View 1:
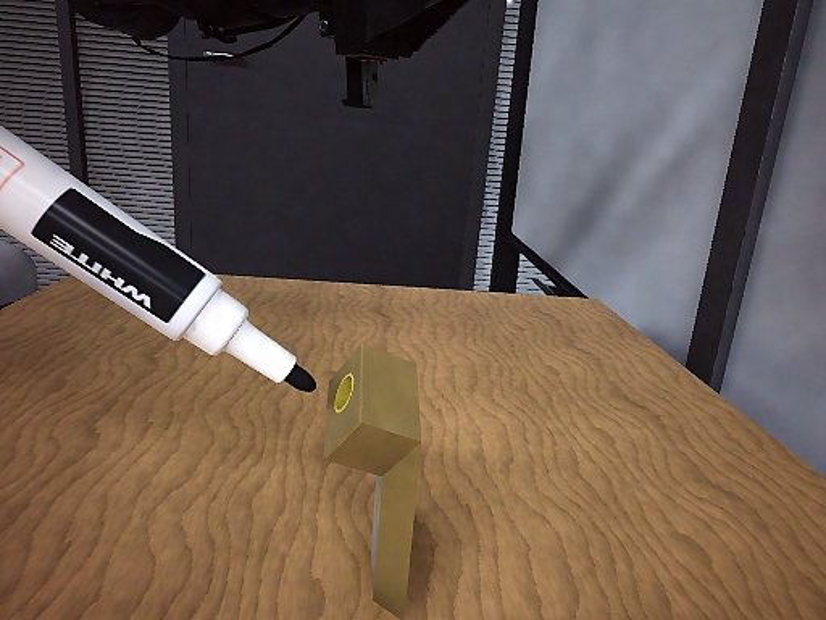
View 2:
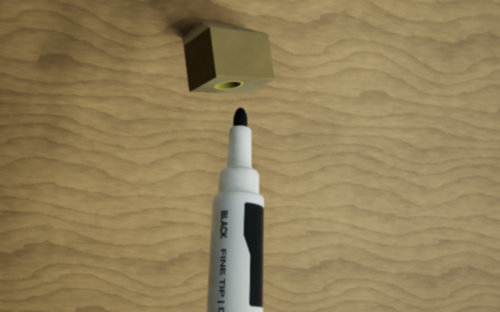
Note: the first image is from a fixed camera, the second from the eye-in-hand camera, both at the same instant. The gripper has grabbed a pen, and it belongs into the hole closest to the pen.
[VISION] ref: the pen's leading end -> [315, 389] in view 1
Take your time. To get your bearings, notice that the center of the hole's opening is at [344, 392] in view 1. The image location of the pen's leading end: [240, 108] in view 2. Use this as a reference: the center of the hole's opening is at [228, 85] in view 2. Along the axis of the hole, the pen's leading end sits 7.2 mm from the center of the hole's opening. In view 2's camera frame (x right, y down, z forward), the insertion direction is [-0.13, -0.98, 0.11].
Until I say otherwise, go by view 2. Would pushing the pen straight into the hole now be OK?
No. Swing the pen's back end 9° right and 13° away from the camera, pivoting on its leading end. Shift the pen 2.7 mm left and 0.5 mm towards the camera. Then slide it straight in.
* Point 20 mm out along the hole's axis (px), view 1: [256, 363]
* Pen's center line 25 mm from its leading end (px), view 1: [211, 319]
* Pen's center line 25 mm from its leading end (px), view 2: [238, 188]
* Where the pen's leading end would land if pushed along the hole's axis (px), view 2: [237, 84]
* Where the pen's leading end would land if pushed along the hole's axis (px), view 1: [345, 399]

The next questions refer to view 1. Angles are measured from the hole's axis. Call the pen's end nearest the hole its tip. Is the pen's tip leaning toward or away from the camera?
It's leaning toward the camera.

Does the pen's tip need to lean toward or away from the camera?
It needs to lean away from the camera.
